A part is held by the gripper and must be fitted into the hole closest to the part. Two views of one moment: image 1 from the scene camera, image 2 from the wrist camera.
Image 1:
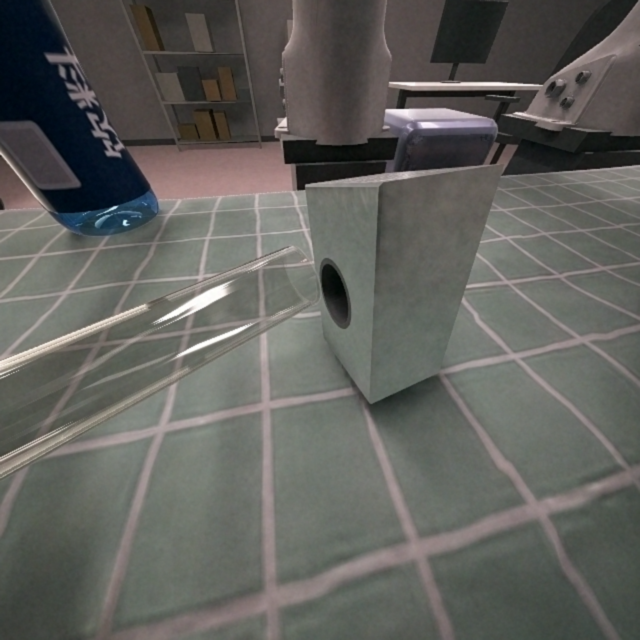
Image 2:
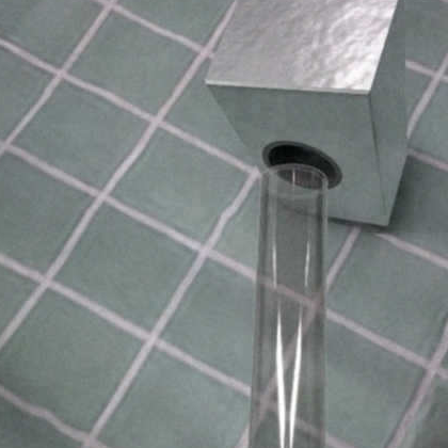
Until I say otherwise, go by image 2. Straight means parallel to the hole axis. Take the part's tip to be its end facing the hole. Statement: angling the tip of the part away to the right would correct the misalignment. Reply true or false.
true
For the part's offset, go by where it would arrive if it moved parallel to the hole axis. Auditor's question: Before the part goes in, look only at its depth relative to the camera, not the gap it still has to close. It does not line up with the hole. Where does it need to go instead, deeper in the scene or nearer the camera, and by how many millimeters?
Deeper in the scene, 12.8 mm
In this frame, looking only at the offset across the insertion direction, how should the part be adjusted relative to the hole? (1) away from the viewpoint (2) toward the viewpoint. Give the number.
1
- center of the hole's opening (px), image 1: (333, 294)
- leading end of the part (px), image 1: (302, 276)
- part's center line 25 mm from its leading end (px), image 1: (224, 313)
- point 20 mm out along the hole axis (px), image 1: (281, 309)
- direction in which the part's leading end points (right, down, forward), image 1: [0.78, -0.48, 0.41]
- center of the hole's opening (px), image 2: (301, 167)
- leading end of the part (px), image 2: (293, 180)
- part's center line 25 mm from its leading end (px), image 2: (291, 265)
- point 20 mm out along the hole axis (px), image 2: (283, 223)
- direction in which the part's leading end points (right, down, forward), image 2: [0.02, -0.97, 0.22]
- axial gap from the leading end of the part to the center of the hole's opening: 11.8 mm
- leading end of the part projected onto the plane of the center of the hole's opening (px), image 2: (305, 145)
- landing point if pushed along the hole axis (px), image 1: (336, 267)
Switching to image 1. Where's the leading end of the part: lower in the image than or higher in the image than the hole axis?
higher
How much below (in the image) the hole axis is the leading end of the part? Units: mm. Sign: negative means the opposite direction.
-8.8
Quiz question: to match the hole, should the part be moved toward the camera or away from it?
Away from it
